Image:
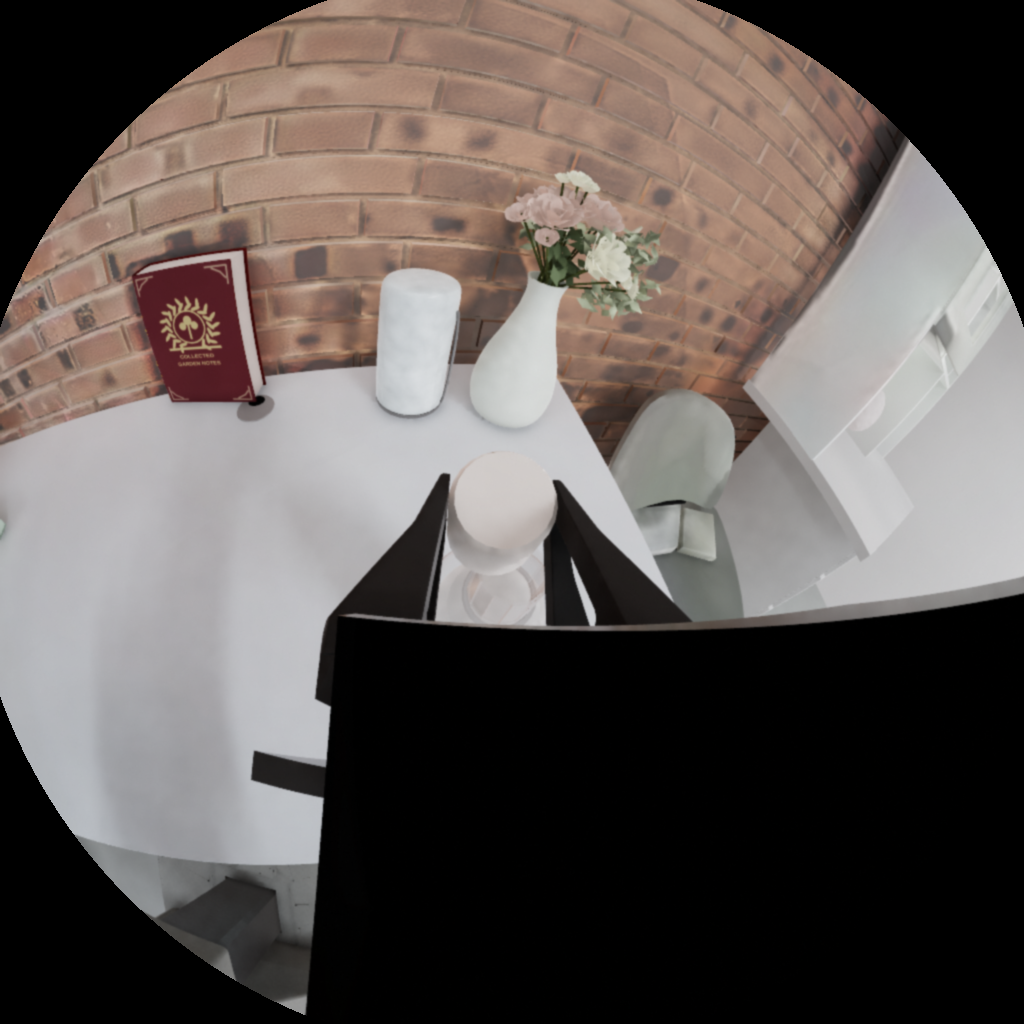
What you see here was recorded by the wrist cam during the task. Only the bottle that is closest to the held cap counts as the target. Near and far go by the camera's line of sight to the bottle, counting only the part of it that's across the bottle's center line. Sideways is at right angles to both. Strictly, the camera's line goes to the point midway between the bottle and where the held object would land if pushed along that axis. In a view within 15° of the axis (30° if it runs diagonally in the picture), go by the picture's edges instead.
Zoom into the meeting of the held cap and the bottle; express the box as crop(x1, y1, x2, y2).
crop(390, 420, 590, 620)
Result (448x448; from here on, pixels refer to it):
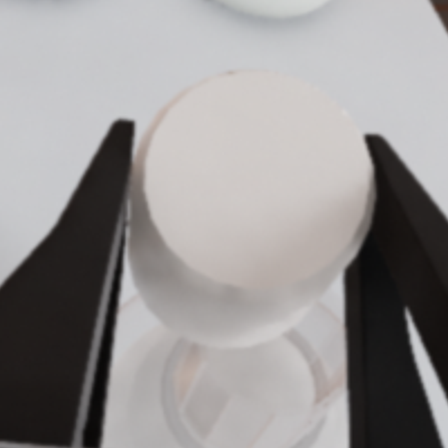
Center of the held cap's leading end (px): [232, 241]
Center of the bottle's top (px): [279, 336]
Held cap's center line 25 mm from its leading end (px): [253, 187]
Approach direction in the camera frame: [-0.26, 0.55, 0.79]
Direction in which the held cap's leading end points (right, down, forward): [-0.17, 0.35, 0.92]
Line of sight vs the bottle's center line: 29.9°
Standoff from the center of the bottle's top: 16.2 mm
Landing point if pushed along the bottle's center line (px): [213, 286]
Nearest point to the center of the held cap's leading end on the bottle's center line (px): [304, 296]
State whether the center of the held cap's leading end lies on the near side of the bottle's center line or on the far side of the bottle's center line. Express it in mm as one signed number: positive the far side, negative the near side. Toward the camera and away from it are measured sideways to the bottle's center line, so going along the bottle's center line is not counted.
3.2
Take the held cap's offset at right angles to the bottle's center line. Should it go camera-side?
Yes.
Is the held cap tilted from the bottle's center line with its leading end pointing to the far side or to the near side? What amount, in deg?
Far side, 14.3°
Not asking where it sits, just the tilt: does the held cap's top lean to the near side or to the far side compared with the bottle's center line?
Near side
